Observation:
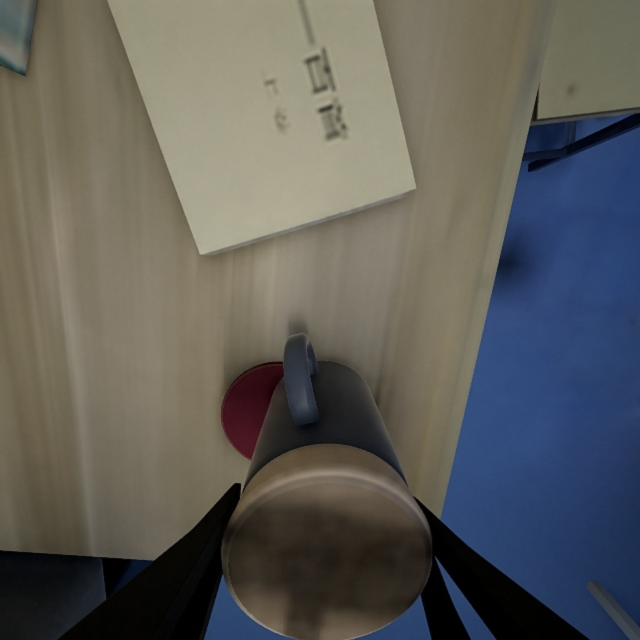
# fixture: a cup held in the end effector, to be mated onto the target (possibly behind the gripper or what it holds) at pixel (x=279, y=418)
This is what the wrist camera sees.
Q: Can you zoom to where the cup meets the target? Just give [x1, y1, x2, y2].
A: [150, 230, 530, 610]
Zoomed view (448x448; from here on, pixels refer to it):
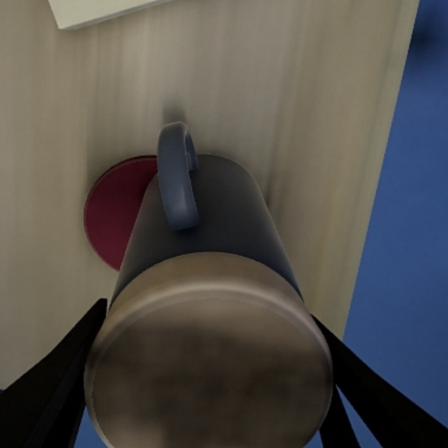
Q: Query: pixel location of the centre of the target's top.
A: (152, 222)
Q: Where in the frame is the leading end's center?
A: (202, 210)
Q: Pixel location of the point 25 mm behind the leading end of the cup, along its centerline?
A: (203, 234)
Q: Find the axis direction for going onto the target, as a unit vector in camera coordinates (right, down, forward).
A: [-0.01, -0.21, 0.98]
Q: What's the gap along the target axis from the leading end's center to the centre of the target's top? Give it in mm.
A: 1.8 mm
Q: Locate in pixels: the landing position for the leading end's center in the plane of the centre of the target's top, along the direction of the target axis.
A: (202, 209)
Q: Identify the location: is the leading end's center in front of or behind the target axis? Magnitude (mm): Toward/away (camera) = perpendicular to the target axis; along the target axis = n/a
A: 13.4 mm in front
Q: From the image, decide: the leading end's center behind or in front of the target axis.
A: In front
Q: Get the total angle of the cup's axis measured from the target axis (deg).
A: 0
